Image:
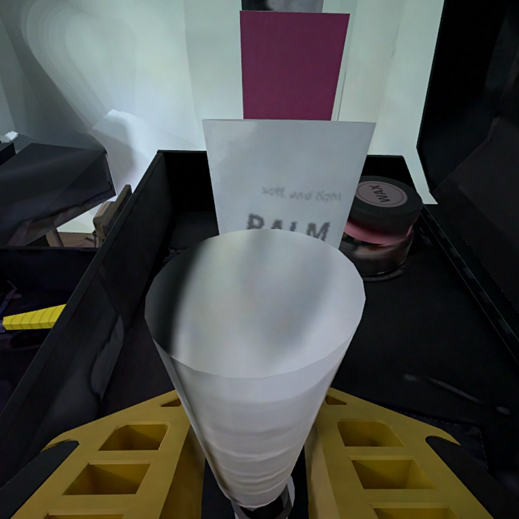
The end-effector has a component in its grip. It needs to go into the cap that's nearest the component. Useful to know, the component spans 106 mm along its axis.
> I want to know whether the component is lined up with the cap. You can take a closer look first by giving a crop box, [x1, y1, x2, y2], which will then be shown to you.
[160, 359, 320, 519]
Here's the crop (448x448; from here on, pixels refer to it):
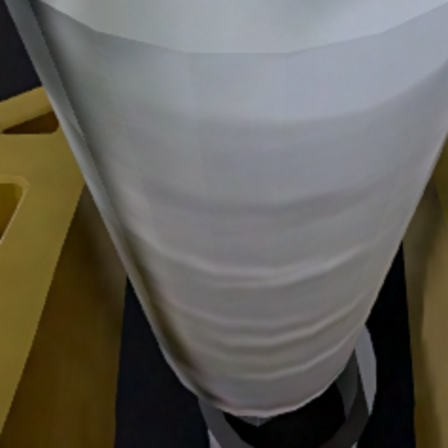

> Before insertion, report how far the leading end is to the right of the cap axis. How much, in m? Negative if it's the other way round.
-0.0040

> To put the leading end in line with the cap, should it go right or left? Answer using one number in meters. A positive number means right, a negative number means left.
0.0040

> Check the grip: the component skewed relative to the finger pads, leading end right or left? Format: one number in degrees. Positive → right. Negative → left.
-1

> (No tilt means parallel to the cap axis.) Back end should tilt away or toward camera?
away

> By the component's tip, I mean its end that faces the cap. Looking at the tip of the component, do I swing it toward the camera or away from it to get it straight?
Toward

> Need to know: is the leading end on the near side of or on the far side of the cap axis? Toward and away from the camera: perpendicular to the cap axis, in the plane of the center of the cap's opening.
Far side

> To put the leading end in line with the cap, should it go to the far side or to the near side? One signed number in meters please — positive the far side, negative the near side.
-0.0016

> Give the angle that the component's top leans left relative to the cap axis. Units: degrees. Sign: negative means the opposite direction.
0
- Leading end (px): (255, 344)
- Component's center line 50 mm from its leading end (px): (260, 199)
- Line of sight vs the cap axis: 16°
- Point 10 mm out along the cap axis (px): (287, 341)
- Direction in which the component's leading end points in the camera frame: [-0.02, 0.72, 0.69]
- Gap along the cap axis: 0.0030 m
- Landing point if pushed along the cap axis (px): (255, 352)
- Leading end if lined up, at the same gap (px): (286, 360)
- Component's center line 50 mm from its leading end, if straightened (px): (258, 165)
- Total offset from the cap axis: 0.0044 m
